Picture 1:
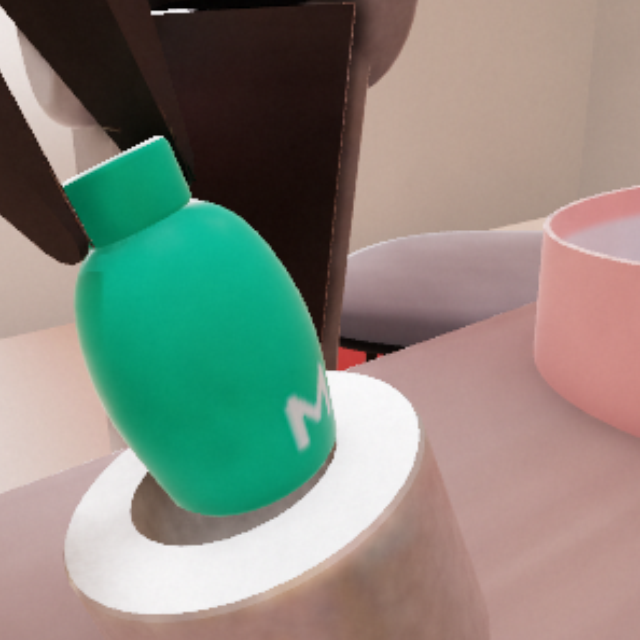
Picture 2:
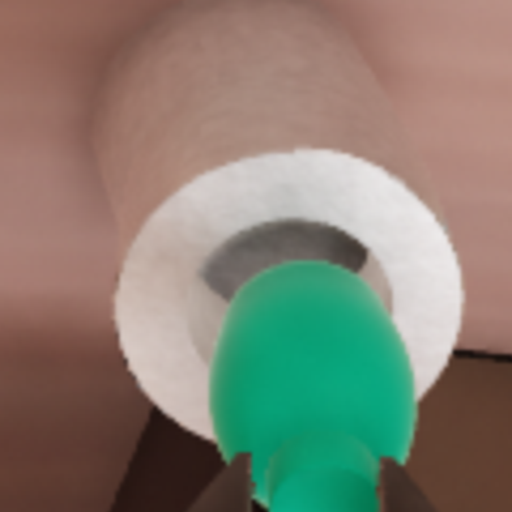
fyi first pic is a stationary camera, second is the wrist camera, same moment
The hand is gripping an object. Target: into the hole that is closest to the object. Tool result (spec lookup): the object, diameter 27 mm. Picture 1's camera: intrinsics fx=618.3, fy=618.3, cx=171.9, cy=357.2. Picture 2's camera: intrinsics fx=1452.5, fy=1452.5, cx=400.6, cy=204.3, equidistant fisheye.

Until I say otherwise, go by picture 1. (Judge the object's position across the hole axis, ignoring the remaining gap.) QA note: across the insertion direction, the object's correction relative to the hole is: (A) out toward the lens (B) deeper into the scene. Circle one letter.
B
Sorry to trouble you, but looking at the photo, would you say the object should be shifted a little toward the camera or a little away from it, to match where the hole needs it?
away
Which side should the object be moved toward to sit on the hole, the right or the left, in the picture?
left
